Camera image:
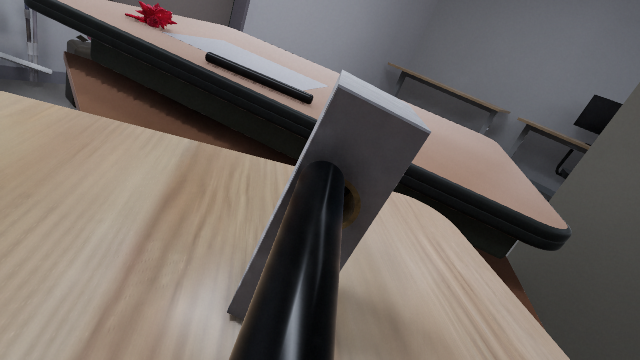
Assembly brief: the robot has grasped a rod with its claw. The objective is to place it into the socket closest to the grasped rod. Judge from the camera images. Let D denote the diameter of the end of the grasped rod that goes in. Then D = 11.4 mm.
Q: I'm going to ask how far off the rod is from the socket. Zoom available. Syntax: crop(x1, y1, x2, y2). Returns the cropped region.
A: crop(250, 50, 450, 250)
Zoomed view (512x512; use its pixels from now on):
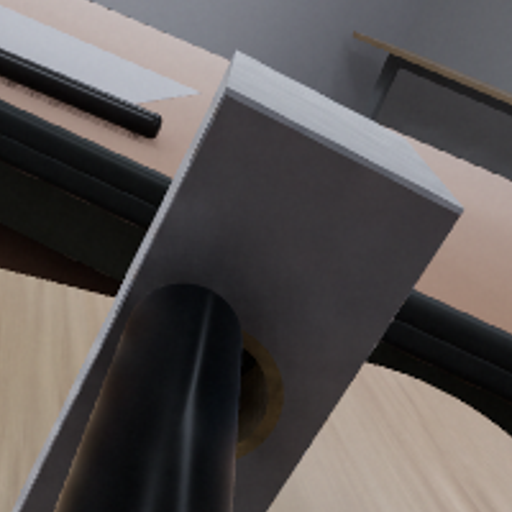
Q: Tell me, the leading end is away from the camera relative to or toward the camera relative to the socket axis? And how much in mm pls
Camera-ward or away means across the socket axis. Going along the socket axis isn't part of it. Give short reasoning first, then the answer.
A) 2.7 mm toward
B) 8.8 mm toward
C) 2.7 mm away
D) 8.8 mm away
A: Leading end at x=184, y=332, socket at x=200, y=394
Gap along the axis ≈ 4.2 mm
Pushed straight in, it lands at x=188, y=316
Its miss has a component of 75.5 px toward the camera
Scale that way ≈ 8.6 px/mm
Offset = 75.5 / 8.6 = 8.8 mm
So: B
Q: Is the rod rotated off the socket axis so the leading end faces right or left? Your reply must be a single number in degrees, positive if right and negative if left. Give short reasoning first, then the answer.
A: Leading end at x=184, y=332
20 mm back along its center line: x=161, y=439
If it were straight, that would be at x=164, y=437
The difference has a component of 2.4 px left
At about 13.07 px/mm, that's 2.4 / 13.07 = 0.2 mm
Its back end leans asin(0.2 / 20) = 1° that way, so its leading end points right
So: 1
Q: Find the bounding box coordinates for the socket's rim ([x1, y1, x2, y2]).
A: [134, 333, 268, 452]
